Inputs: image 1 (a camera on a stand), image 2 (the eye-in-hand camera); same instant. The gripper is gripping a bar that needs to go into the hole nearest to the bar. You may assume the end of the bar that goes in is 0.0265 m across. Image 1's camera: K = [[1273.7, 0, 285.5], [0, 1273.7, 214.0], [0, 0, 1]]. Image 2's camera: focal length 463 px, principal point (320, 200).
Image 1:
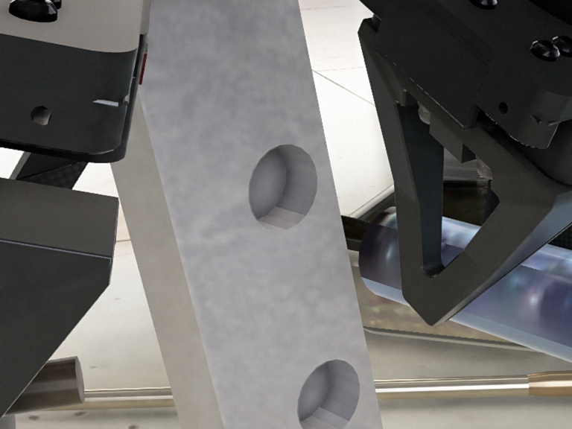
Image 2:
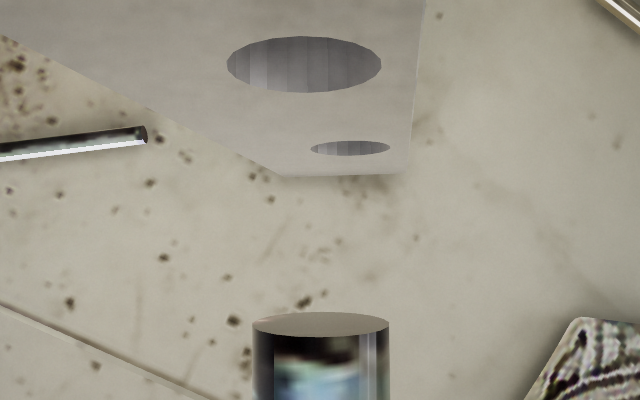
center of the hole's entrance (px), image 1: (283, 187)
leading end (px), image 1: (393, 251)
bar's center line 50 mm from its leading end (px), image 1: (525, 291)
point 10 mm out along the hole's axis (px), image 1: (303, 193)
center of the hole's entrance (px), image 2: (304, 69)
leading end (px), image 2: (320, 322)
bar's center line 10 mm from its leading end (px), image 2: (320, 375)
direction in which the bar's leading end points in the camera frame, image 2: [-0.01, -1.00, 0.08]
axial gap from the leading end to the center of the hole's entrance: 46.8 mm
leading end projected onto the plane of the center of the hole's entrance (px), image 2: (318, 88)
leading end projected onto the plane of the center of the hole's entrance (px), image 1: (292, 220)
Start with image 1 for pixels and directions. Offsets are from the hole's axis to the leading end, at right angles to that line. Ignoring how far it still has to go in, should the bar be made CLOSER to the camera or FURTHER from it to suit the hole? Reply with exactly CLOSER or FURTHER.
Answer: CLOSER
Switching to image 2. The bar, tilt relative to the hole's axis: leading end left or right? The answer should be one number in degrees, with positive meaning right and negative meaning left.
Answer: 0
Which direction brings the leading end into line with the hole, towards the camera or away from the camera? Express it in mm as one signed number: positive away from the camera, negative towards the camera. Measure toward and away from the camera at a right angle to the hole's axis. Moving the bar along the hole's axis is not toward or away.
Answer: -11.2
